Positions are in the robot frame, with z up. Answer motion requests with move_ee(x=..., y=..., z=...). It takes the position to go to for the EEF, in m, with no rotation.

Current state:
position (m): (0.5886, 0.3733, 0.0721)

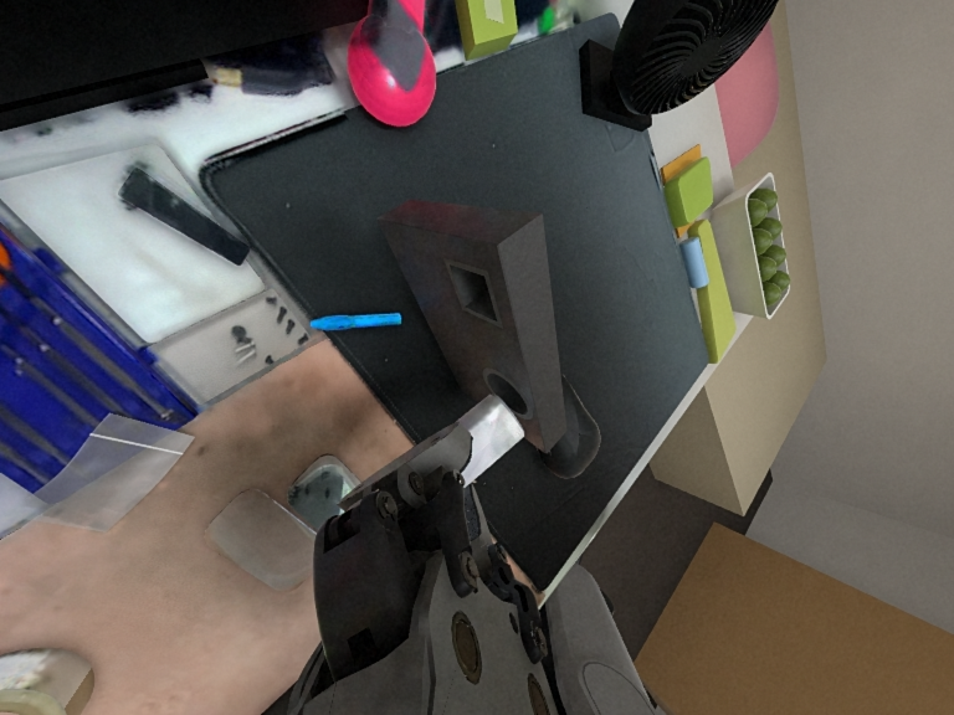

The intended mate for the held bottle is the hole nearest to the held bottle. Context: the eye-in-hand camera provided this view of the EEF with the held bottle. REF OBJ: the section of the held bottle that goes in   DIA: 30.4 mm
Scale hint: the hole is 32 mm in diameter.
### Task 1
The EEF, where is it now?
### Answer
(0.5886, 0.3733, 0.0721)
